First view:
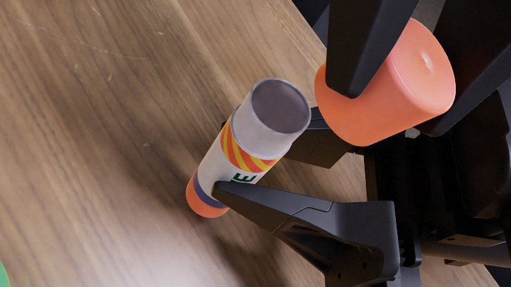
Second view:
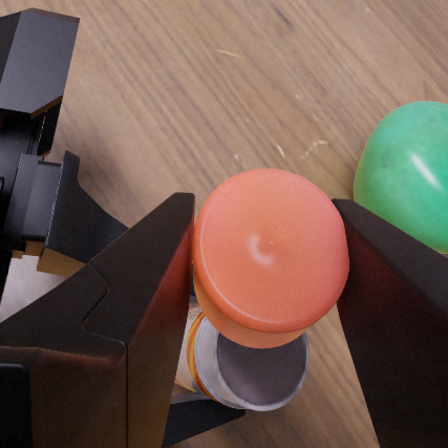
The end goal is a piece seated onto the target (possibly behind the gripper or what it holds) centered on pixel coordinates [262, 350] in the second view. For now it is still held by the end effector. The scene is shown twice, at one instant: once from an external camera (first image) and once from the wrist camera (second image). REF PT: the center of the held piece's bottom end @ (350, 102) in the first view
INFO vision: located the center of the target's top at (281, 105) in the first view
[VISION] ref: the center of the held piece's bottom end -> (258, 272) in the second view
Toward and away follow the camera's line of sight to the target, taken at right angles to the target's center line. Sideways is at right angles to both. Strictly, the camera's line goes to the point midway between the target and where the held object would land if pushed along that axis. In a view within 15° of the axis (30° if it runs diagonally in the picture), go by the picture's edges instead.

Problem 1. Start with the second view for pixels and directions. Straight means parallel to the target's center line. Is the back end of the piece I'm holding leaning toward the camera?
Yes.
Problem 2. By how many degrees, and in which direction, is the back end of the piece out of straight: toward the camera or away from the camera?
11°, toward the camera
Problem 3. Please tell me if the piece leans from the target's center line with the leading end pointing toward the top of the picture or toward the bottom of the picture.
down
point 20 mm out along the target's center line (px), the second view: (290, 351)
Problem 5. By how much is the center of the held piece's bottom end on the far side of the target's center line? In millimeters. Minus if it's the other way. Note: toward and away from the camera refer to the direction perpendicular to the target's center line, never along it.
-6.9
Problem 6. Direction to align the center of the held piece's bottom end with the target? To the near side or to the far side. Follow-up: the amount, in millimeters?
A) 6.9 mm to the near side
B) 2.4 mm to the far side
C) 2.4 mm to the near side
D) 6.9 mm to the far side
D
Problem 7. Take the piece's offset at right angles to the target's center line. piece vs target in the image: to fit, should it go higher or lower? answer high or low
low
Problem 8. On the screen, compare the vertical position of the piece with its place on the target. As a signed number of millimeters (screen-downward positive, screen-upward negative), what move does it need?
+15.3 mm
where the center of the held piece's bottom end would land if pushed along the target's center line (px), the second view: (226, 285)
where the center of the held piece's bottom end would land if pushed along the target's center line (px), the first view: (305, 144)
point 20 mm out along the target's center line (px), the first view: (307, 72)
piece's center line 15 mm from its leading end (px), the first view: (391, 79)
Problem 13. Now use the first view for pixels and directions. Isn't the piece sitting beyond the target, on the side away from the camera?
No
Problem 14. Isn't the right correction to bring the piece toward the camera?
No
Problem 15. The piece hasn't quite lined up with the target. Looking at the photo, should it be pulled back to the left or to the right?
It should be pulled back to the left.
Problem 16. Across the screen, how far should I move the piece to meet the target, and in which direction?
15.7 mm to the left
